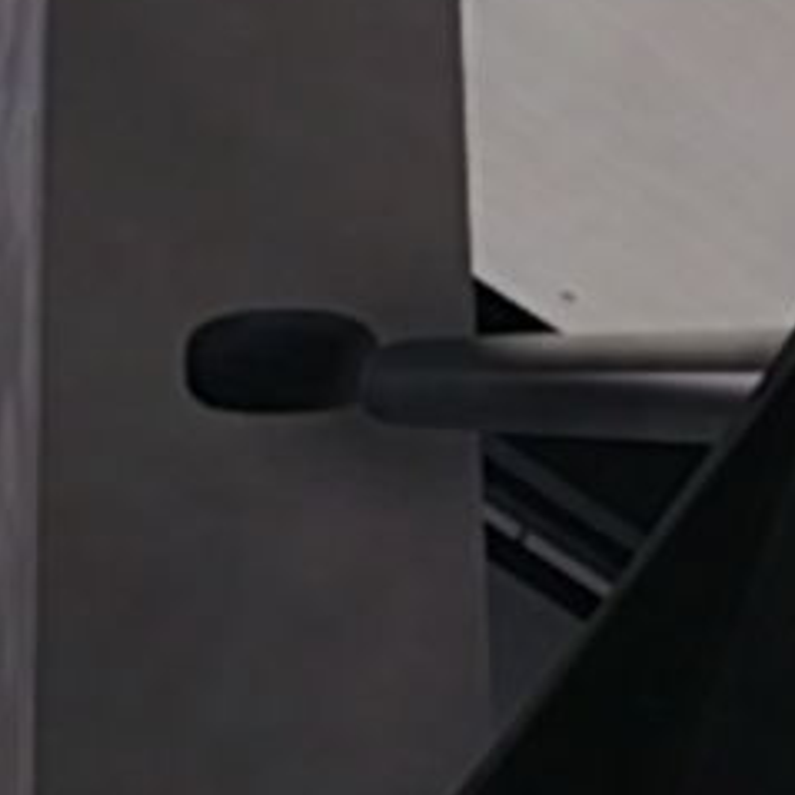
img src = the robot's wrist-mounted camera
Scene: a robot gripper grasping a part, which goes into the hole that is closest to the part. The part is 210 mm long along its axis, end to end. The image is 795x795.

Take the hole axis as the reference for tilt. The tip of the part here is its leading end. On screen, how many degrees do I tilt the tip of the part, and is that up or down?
5°, down
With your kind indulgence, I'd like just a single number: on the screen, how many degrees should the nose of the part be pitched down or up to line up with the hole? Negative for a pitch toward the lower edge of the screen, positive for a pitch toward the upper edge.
-5°
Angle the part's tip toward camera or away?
toward
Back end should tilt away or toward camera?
away
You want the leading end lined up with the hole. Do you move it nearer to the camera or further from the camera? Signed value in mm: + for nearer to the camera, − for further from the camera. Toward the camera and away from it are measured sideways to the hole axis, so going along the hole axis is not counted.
6.4
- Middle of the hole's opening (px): (284, 361)
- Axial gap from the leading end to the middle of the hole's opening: 4.0 mm
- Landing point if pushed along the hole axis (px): (397, 392)
